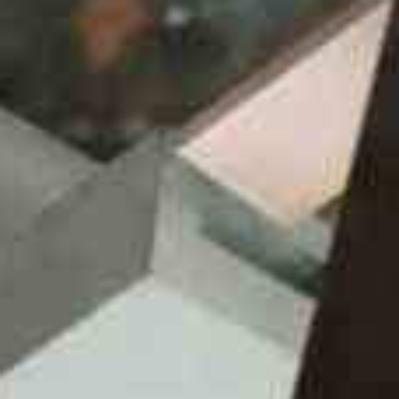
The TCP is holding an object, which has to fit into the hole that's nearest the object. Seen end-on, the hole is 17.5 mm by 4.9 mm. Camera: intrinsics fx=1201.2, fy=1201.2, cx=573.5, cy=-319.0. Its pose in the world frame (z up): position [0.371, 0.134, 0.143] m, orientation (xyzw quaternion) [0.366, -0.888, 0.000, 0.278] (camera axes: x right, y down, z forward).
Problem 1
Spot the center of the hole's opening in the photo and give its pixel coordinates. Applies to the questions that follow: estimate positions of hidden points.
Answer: (265, 250)
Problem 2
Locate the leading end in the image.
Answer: (232, 180)
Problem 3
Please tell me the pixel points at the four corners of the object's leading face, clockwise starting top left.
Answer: (176, 131), (287, 205), (287, 228), (173, 154)
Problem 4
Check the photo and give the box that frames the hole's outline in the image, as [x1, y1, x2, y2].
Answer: [198, 189, 326, 308]
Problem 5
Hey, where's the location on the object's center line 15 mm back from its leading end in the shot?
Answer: (354, 95)
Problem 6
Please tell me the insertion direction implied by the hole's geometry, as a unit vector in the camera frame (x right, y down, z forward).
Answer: [-0.80, 0.59, 0.16]
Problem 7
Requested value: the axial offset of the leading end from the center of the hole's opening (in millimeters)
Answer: 3.6 mm
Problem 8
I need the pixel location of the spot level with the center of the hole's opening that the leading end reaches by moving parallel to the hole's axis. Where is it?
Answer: (204, 200)
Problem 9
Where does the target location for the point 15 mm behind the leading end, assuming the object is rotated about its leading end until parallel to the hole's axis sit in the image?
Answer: (353, 97)
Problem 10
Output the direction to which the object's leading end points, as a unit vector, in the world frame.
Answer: [0.01, 0.92, -0.39]
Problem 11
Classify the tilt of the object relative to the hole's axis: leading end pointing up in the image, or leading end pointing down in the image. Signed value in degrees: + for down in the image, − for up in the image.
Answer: 0
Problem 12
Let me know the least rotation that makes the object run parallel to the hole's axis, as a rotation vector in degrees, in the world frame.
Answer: [-1, 0, 1]
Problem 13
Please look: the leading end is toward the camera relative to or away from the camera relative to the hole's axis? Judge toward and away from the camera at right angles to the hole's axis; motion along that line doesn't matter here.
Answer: Toward
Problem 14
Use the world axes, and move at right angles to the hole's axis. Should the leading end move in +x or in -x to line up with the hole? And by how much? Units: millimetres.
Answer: -x, 8.4 mm
